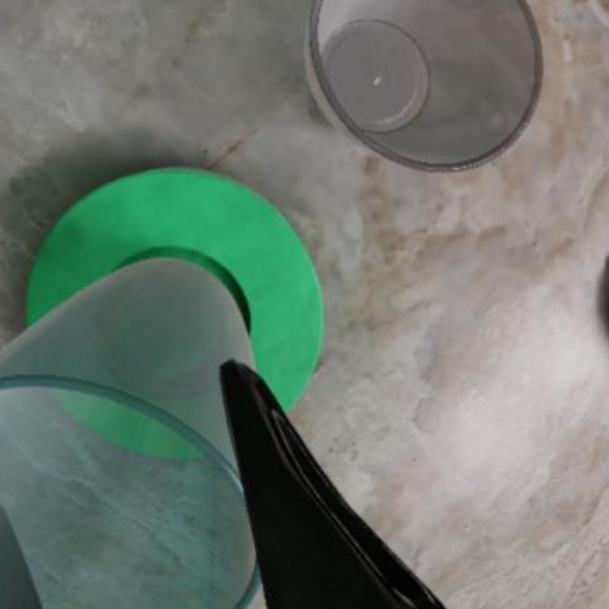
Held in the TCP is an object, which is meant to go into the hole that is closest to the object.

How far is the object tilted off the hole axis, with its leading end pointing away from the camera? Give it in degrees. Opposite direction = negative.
-6
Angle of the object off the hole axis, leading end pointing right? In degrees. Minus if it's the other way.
+1
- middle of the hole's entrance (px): (170, 325)
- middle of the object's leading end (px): (167, 328)
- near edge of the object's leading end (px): (192, 262)
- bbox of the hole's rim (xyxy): [91, 246, 250, 398]
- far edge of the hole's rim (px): (143, 393)
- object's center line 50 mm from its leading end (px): (140, 394)
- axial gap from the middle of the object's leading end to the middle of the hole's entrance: 3.3 mm
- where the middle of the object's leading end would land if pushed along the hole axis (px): (168, 325)
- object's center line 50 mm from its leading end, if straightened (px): (147, 380)
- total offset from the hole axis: 0.5 mm
